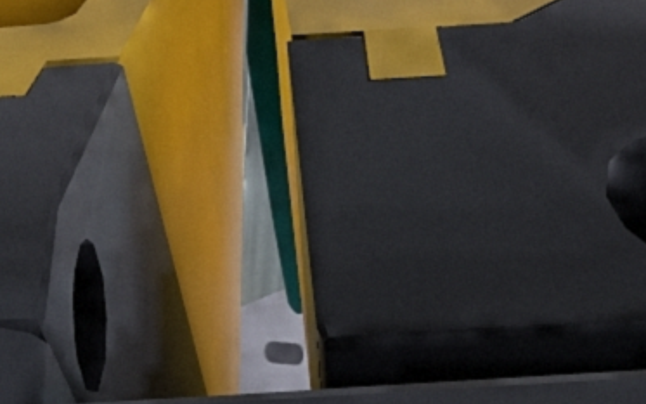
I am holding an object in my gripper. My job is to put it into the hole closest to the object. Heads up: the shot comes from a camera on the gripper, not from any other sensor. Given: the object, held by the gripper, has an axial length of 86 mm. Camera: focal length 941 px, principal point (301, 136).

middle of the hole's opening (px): (284, 353)
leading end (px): (299, 310)
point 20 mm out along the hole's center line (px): (306, 293)
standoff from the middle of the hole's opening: 14.6 mm
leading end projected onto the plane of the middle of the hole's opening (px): (283, 352)
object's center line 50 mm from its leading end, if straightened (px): (373, 109)
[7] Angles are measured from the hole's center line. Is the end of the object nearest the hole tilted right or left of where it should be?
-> right
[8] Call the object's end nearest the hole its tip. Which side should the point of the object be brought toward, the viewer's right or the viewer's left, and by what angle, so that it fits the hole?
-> The viewer's left, 15°
